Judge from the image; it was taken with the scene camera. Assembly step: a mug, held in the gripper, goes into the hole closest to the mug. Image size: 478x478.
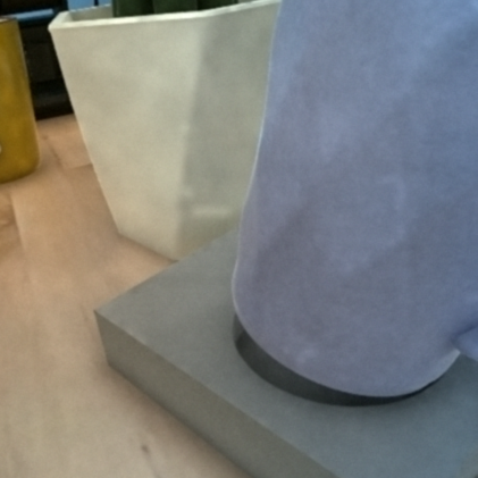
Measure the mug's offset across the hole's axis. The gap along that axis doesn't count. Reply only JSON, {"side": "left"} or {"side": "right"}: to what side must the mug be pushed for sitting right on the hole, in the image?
{"side": "right"}
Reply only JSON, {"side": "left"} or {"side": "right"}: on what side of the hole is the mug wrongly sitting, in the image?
{"side": "left"}
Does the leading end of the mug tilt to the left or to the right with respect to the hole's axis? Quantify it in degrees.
Left, 15.6°
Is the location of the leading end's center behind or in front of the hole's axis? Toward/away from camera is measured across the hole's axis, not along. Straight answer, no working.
In front
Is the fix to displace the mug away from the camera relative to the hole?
Yes
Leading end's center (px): (334, 315)
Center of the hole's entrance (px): (336, 326)
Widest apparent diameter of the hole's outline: 222 px
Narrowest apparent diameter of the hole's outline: 135 px
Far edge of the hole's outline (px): (340, 269)
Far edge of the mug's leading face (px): (337, 263)
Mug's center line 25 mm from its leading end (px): (363, 251)
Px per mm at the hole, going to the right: 3.0
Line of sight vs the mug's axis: 56.2°
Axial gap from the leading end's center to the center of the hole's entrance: 9.6 mm
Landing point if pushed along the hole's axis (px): (332, 337)
